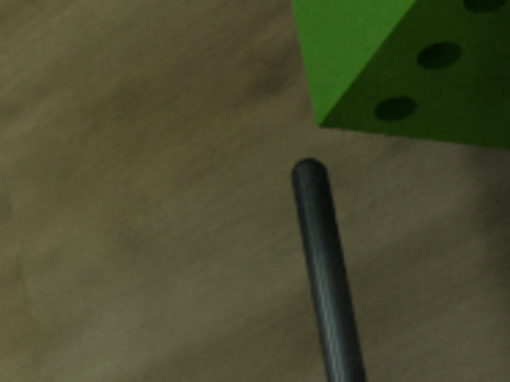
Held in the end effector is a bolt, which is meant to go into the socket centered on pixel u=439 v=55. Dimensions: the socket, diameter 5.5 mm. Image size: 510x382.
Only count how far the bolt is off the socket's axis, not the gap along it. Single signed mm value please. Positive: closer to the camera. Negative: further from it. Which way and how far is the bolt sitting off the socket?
7.4
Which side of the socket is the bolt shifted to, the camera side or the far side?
The camera side, 7.4 mm.
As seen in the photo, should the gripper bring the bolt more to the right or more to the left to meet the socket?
It should bring it more to the right.
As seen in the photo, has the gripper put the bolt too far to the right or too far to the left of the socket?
It has put it too far to the left.
